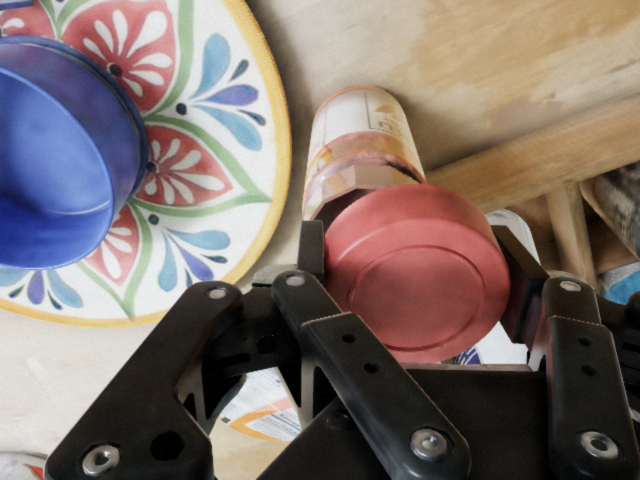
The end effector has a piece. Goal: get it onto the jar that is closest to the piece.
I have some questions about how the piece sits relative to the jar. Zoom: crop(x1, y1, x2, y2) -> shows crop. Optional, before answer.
crop(220, 120, 530, 430)
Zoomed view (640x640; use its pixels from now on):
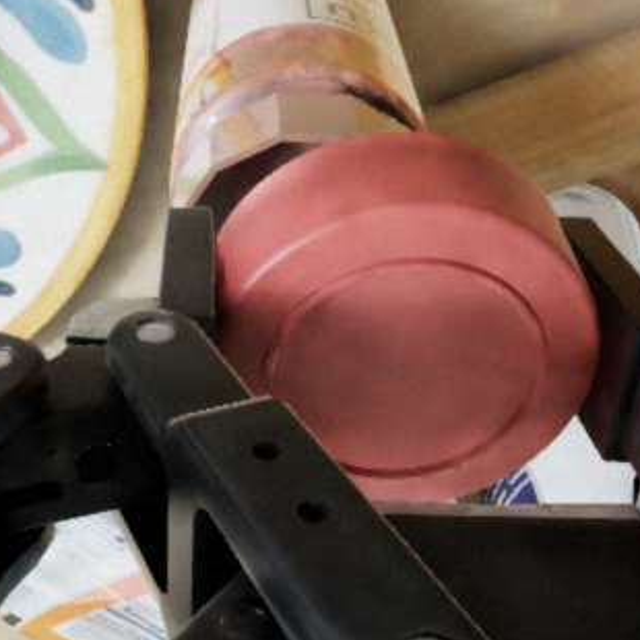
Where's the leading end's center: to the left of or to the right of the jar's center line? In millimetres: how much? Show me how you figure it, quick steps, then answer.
Leading end at [383, 293], jar at [309, 258]
Gap along the axis ≈ 20.1 mm
Pushed straight on, it lands at [368, 225]
Its miss has a component of 63.7 px to the right
Scale that way ≈ 5.79 px/mm
Offset = 63.7 / 5.79 = 11.0 mm
Answer: Right, 11.0 mm
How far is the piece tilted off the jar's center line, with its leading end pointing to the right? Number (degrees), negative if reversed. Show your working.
Leading end at [383, 293]
20 mm back along its center line: [404, 377]
If it were straight, that would be at [401, 376]
The difference has a component of 2.8 px to the right
At about 7.28 px/mm, that's 2.8 / 7.28 = 0.4 mm
Its back end leans asin(0.4 / 20) = 1° that way, so its leading end points to the left
Answer: -1
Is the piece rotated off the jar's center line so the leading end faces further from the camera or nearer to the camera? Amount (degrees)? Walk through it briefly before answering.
Leading end at [383, 293]
20 mm back along its center line: [404, 377]
If it were straight, that would be at [401, 376]
The difference has a component of 0.8 px further from the camera
At about 5.49 px/mm, that's 0.8 / 5.49 = 0.1 mm
Its back end leans asin(0.1 / 20) = 0° that way
Answer: 0°
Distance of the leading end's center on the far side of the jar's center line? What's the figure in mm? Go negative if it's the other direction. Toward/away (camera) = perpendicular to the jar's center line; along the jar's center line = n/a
-4.7
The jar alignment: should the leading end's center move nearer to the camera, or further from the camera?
Further
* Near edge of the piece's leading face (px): [360, 134]
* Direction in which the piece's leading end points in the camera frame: [0.00, -0.55, 0.84]
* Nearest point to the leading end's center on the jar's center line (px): [317, 328]
